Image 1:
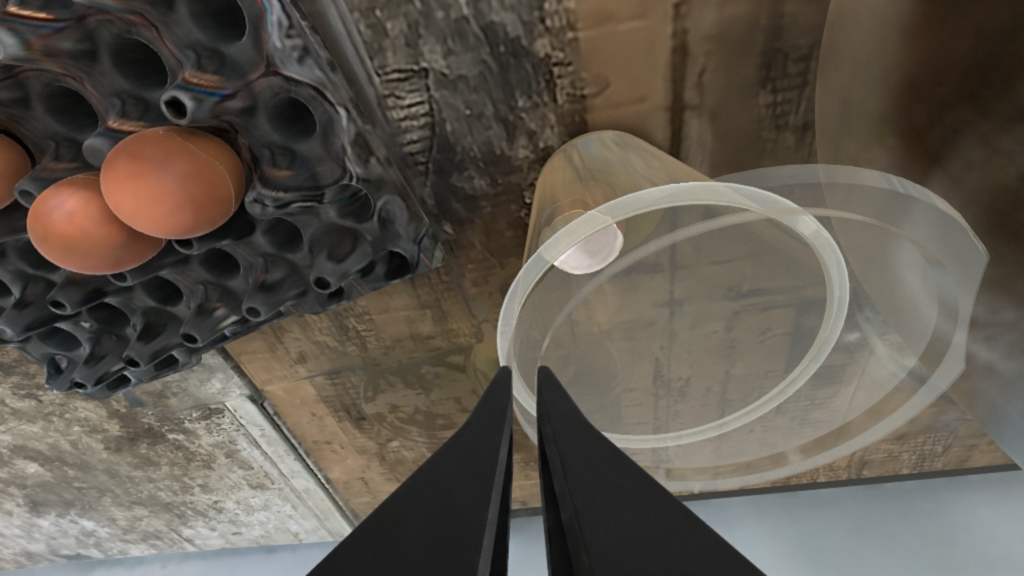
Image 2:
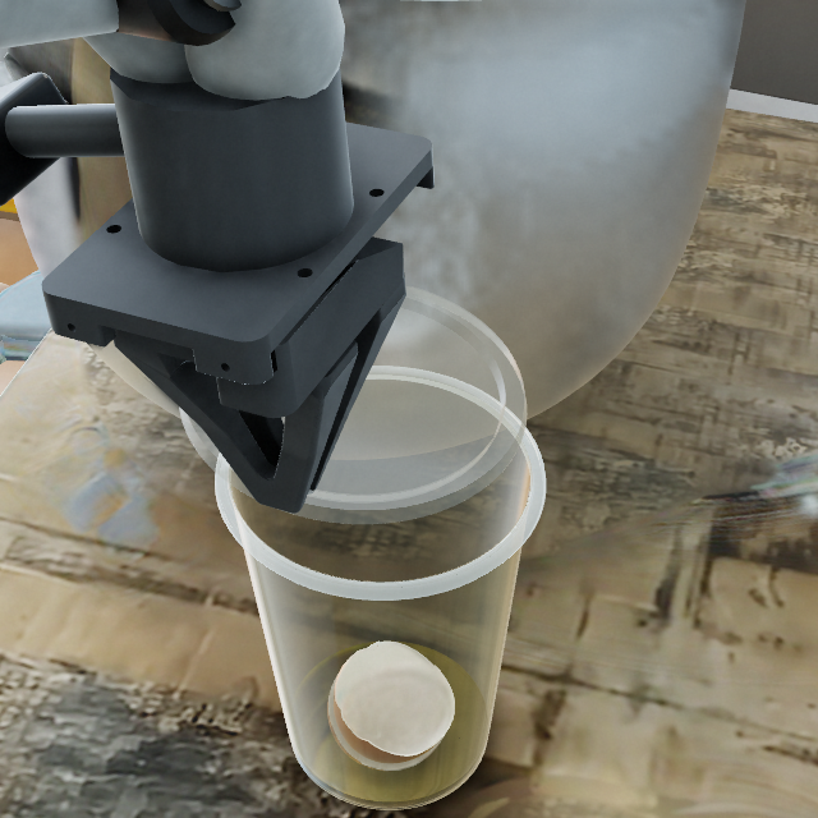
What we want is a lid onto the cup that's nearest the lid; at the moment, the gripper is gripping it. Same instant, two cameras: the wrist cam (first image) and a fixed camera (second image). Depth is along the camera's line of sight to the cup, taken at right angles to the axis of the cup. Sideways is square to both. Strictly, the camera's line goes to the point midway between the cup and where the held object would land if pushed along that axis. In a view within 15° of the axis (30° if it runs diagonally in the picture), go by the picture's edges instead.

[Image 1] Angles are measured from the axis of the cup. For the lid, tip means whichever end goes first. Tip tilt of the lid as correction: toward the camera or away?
As correction, the tip should be tilted 3° away from the camera.
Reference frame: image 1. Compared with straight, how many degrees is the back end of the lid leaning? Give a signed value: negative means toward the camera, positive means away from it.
+3°
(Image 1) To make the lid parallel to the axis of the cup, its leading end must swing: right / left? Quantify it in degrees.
left, 2°
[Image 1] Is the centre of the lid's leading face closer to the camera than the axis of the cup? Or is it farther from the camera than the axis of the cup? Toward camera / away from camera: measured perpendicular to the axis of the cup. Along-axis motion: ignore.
closer
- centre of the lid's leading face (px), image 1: (720, 370)
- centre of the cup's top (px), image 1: (666, 347)
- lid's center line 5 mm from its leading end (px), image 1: (728, 385)
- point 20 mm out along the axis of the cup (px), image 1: (686, 396)
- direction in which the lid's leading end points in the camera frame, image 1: [0.01, -0.63, 0.78]
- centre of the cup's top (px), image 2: (380, 469)
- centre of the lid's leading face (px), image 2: (354, 396)
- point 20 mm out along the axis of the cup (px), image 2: (381, 424)
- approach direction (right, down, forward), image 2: [-0.02, 0.75, 0.66]
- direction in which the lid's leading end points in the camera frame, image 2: [-0.08, 0.72, 0.68]
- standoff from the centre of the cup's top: 22.4 mm
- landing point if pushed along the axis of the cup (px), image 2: (353, 447)
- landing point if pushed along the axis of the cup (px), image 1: (692, 316)
